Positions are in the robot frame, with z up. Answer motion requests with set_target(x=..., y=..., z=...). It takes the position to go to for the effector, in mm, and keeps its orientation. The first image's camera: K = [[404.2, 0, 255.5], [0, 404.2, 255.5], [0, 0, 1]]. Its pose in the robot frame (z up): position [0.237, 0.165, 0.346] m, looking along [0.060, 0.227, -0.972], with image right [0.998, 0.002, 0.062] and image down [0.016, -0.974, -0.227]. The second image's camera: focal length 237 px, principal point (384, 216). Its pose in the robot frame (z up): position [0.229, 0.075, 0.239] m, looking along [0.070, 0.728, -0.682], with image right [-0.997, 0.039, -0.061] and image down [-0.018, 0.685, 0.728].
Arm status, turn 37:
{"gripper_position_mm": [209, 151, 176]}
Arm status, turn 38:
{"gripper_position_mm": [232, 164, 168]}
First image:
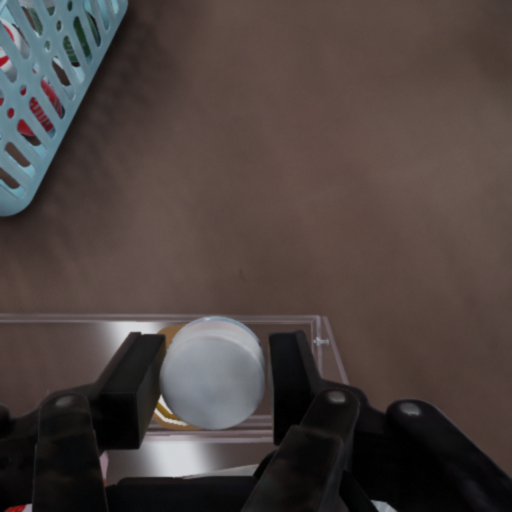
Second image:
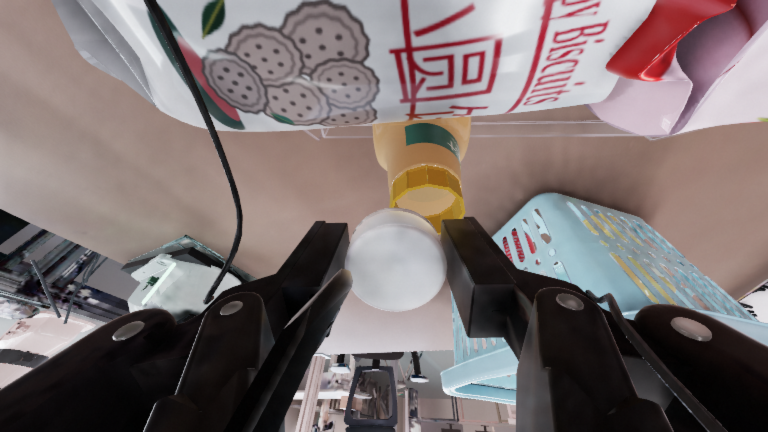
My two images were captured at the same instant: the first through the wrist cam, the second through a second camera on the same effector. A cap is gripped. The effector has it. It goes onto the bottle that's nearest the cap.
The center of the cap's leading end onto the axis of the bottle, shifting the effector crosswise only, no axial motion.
set_target(x=218, y=155, z=168)

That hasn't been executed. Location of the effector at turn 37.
[209, 151, 176]
